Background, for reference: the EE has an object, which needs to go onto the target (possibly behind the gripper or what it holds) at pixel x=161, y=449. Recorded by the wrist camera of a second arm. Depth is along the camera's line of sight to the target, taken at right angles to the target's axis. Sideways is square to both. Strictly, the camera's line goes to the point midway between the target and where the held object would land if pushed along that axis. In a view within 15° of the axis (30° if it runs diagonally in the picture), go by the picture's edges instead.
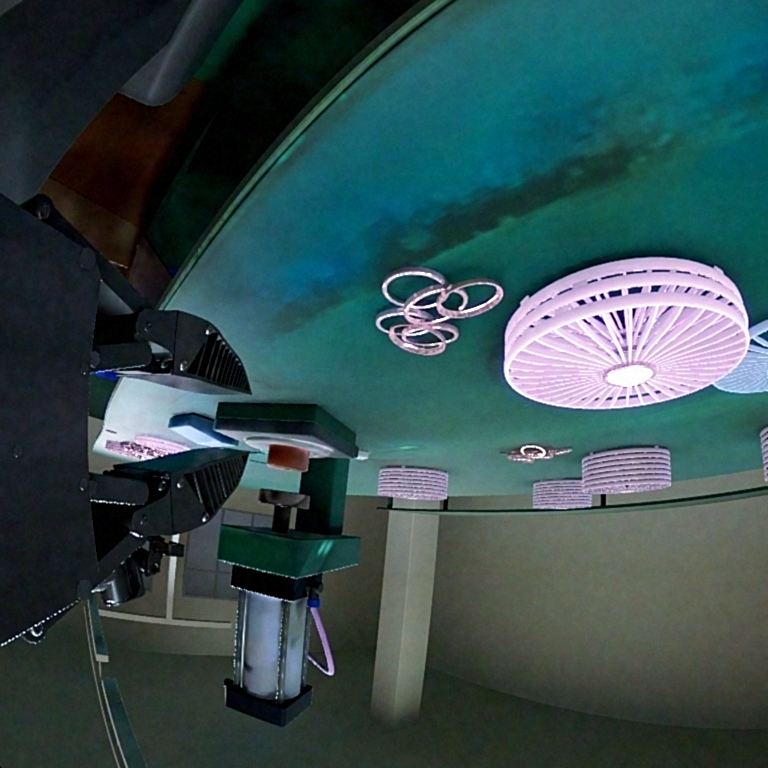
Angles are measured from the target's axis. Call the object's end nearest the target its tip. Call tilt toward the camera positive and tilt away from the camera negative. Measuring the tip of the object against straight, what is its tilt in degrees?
+4°

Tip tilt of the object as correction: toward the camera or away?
As correction, the tip should be tilted 4° away from the camera.

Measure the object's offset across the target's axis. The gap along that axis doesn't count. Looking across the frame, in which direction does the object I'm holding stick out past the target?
To the right.

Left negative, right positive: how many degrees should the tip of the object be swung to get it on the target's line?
-3°

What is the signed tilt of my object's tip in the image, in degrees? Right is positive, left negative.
3°
